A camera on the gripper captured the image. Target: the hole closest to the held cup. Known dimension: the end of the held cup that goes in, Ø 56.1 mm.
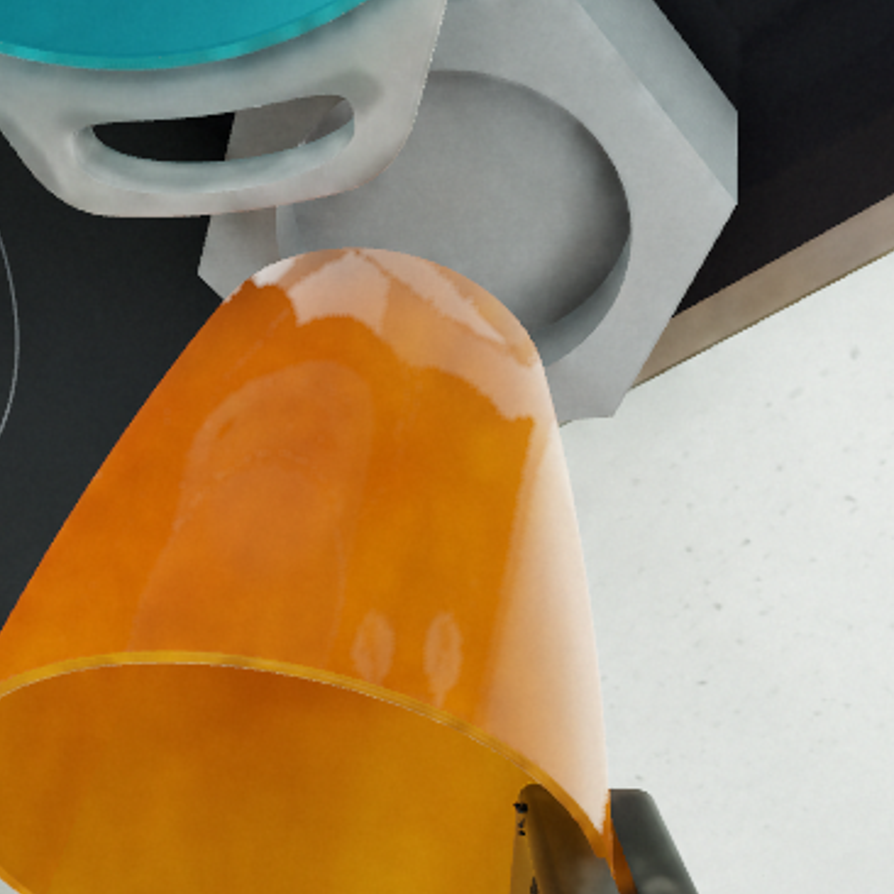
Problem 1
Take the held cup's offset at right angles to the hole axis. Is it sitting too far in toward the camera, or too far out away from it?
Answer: Too far out away from it
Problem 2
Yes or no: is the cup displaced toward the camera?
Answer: No
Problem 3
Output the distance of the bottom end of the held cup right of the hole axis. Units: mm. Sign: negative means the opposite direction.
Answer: -6.2
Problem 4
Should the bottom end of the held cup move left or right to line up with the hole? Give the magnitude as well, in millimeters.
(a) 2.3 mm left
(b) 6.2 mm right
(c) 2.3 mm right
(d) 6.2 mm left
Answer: b
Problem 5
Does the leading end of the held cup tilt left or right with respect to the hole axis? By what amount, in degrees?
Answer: 1.0° left
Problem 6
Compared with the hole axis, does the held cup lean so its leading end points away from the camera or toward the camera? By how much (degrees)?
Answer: 4.4° toward
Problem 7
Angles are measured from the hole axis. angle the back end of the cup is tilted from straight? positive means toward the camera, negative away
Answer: -4.4°
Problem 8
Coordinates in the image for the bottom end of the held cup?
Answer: [372, 388]
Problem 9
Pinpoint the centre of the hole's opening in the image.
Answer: [449, 243]
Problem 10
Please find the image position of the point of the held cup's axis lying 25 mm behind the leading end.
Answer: [343, 515]
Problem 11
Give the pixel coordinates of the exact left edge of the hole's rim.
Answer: [277, 202]
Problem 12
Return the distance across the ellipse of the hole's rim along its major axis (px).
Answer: 357
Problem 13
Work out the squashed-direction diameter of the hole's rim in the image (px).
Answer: 314
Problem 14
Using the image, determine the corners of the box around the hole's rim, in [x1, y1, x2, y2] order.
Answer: [275, 69, 630, 386]
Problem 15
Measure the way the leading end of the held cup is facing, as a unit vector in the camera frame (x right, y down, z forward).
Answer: [0.19, -0.81, 0.55]
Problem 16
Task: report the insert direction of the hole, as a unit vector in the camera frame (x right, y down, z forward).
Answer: [0.20, -0.77, 0.61]
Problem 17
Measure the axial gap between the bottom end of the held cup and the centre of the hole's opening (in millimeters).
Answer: 37.6
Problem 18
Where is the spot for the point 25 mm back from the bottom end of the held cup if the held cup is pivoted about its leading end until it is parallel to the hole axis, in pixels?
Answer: [342, 505]
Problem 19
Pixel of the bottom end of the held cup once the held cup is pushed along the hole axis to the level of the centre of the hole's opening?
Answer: [410, 242]
